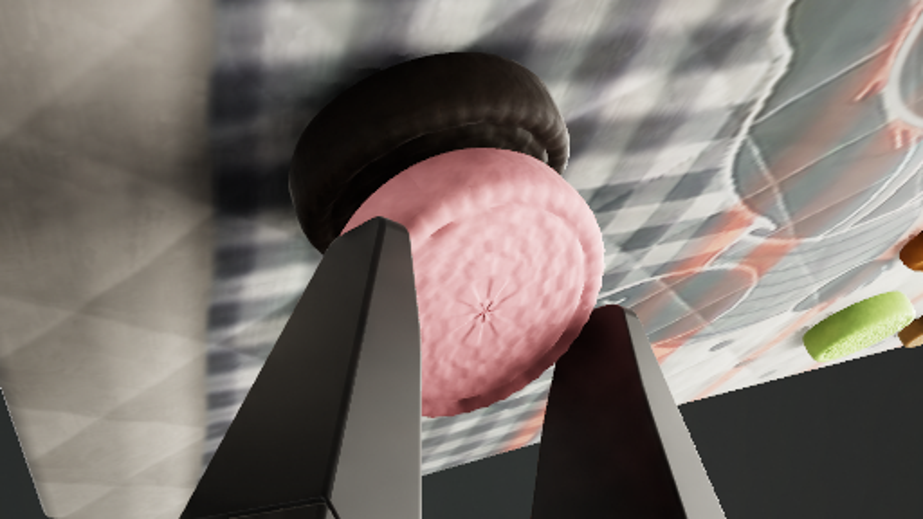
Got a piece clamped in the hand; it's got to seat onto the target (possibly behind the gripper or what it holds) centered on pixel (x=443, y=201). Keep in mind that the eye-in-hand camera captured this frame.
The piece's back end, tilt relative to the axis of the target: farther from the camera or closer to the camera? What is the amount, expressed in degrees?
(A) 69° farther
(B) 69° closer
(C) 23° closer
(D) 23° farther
C
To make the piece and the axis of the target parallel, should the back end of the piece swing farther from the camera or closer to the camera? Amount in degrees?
23° farther
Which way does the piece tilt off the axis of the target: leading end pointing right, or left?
Left
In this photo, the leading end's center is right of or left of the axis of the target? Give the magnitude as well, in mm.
2.2 mm left
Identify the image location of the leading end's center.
[453, 270]
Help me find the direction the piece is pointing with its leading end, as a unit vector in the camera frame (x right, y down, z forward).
[-0.42, -0.53, 0.73]
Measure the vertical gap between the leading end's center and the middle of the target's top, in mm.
11.1
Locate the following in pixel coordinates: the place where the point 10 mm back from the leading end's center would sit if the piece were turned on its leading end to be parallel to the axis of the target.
[476, 332]
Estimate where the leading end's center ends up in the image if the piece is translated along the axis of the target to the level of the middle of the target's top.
[429, 206]
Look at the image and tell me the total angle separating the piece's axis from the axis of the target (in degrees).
26
